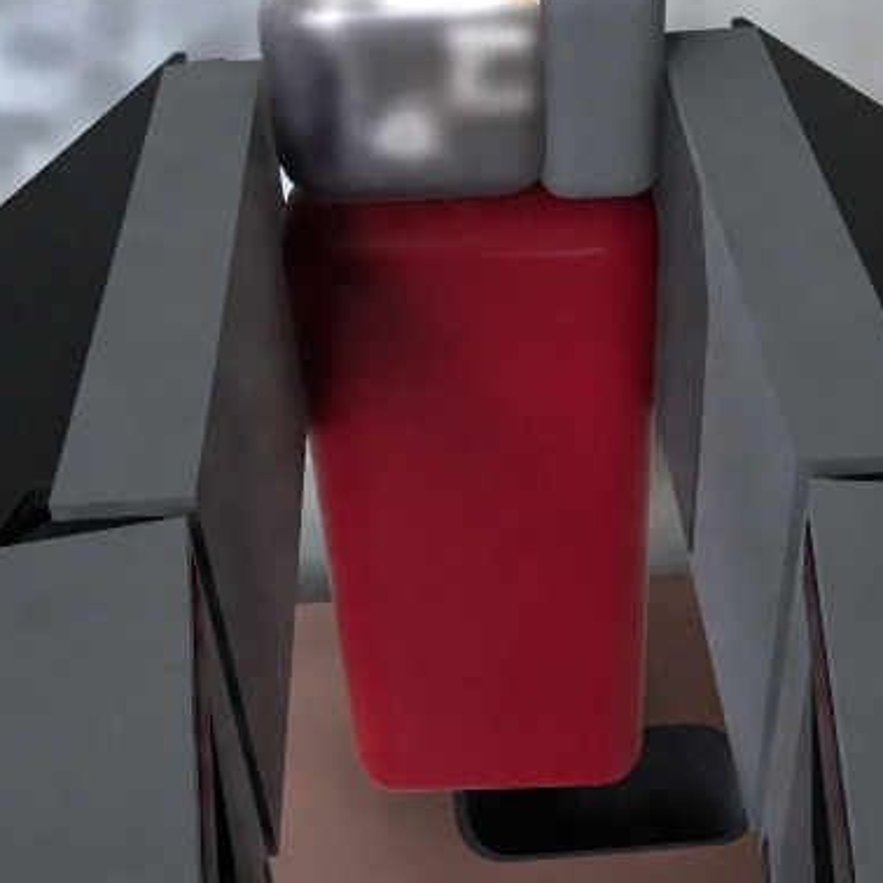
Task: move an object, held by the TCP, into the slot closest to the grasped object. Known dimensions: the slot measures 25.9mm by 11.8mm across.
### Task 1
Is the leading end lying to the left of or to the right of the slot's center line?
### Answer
left
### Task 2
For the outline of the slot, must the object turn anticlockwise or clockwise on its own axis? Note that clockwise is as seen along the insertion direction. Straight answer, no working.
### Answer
anticlockwise
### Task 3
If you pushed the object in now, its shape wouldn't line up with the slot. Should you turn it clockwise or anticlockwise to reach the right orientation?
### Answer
Turn it anticlockwise.
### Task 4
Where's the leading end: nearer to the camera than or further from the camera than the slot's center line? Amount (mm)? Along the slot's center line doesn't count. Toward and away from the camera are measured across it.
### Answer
2.7 mm nearer
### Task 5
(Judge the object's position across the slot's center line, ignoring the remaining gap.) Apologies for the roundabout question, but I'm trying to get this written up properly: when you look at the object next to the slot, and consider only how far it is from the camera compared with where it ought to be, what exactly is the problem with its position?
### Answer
It's too close to the camera
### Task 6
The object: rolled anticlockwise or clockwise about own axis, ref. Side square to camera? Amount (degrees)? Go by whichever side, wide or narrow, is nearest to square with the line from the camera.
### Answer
0°
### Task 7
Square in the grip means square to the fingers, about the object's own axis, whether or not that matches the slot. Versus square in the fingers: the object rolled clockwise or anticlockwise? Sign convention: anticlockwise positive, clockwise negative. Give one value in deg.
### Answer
-1
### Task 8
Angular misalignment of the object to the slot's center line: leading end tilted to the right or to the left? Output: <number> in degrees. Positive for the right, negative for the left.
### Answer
0
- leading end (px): [497, 751]
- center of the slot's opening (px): [602, 789]
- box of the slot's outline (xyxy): [466, 728, 743, 856]
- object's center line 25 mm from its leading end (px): [489, 564]
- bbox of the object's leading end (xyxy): [369, 705, 628, 800]
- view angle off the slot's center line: 33°
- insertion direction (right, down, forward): [0.06, 0.82, 0.57]
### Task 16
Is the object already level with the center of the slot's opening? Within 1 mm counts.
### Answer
no
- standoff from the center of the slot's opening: 9.8 mm
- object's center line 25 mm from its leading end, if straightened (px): [489, 563]
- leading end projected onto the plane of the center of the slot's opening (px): [500, 813]
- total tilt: 0°
